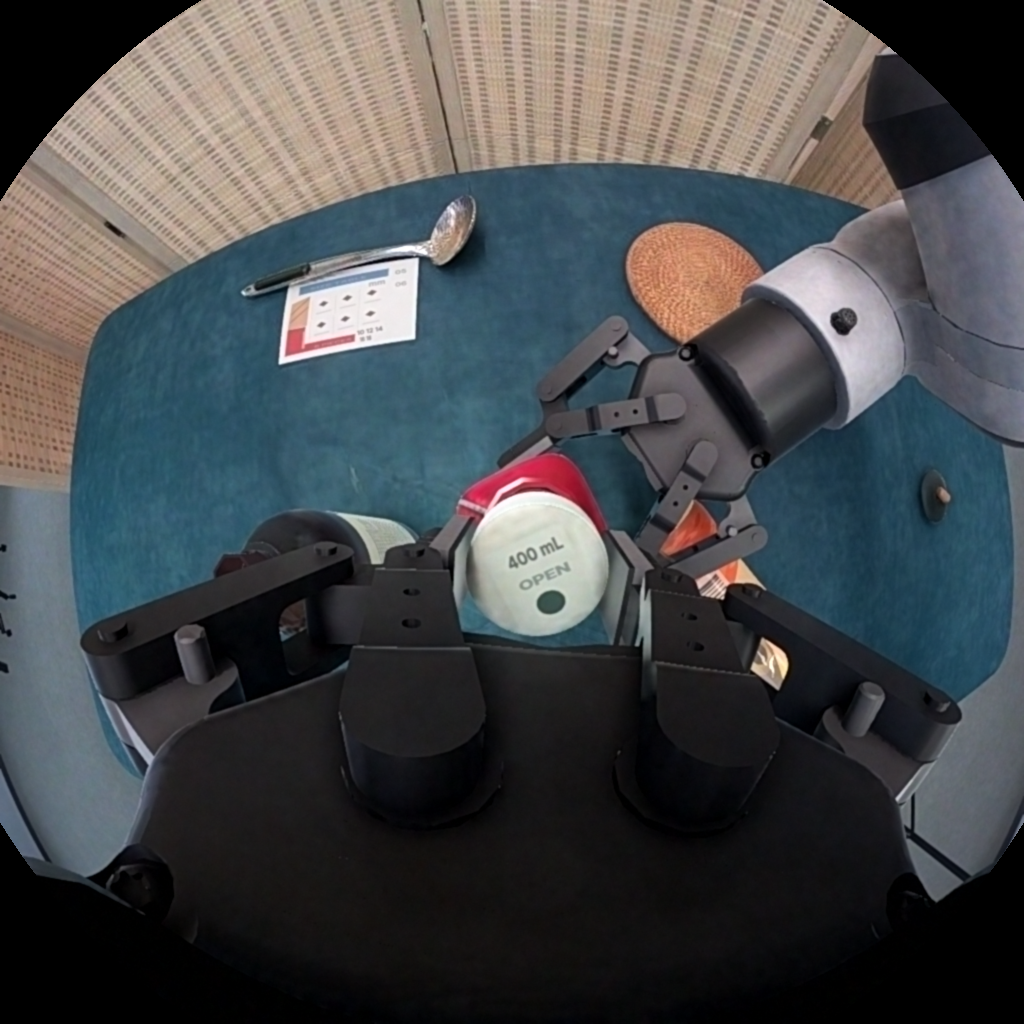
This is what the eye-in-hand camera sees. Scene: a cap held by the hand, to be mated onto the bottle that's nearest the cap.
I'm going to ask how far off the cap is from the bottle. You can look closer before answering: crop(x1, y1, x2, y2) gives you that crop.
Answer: crop(470, 430, 710, 670)
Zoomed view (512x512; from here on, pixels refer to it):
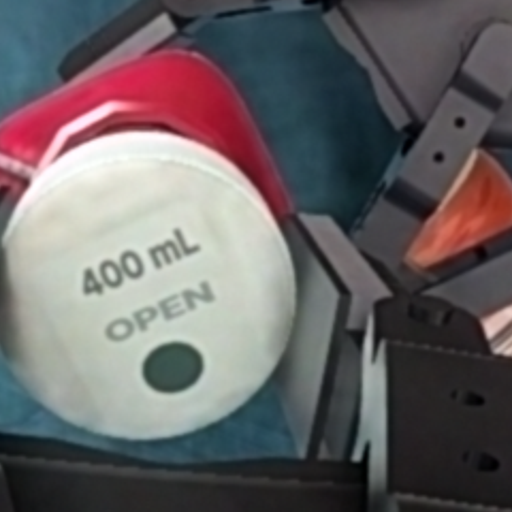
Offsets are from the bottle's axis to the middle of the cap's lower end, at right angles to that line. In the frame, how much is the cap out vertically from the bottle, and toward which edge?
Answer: 8.4 mm, toward the bottom edge
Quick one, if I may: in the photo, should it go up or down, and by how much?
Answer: Up, 8.4 mm
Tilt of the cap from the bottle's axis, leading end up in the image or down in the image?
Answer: up
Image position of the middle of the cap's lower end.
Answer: [141, 266]
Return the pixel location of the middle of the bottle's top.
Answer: [138, 210]
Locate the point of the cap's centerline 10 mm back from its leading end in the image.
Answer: [142, 289]
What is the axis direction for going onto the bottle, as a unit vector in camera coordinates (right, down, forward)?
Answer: [0.05, 0.06, 1.00]
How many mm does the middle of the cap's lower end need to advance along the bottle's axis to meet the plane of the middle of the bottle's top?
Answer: Hard to tell when looking along the axis: about 5 to 20 mm. A side view would settle it.
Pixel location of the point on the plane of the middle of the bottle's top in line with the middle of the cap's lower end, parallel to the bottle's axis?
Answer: [141, 264]
